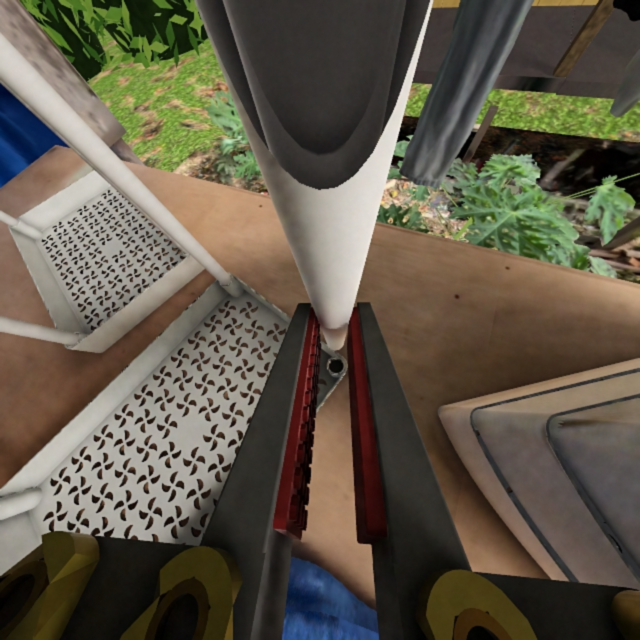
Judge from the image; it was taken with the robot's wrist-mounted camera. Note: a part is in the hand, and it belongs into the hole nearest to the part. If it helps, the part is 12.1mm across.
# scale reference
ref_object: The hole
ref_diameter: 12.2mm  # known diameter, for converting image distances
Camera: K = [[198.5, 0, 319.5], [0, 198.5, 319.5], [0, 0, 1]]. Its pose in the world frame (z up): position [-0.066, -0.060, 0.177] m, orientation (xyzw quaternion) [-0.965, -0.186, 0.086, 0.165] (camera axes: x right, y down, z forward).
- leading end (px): x=335, y=341
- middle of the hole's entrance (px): x=336, y=365
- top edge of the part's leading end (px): x=335, y=333
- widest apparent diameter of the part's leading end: 17 px
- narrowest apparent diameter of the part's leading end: 17 px
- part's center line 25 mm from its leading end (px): x=335, y=336
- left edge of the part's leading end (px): x=326, y=342
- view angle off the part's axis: 8 degrees
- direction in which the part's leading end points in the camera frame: [0.08, 0.24, 0.97]
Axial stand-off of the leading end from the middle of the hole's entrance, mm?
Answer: Unclear when looking along the axis: probably 24 to 42 mm. A look from the side would help.
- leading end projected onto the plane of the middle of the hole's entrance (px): x=336, y=351
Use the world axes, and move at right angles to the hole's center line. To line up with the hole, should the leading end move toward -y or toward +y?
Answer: -y
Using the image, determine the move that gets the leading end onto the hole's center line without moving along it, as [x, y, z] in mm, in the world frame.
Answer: [3.8, -11.4, 0.0]
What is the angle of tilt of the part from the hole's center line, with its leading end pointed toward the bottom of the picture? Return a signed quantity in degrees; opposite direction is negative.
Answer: -7
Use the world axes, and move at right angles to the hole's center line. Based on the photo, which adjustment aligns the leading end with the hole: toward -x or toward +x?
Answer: +x
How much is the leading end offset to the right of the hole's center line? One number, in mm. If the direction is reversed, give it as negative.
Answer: 0.9
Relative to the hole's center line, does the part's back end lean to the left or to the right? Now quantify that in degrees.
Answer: 1 degree right
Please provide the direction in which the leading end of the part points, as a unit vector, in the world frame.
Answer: [-0.06, 0.10, -0.99]
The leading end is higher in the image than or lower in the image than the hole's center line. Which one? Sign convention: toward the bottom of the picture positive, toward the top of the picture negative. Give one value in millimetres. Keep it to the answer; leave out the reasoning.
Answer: -12.0
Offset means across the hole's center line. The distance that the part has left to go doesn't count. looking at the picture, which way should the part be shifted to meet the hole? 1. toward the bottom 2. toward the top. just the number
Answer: 1
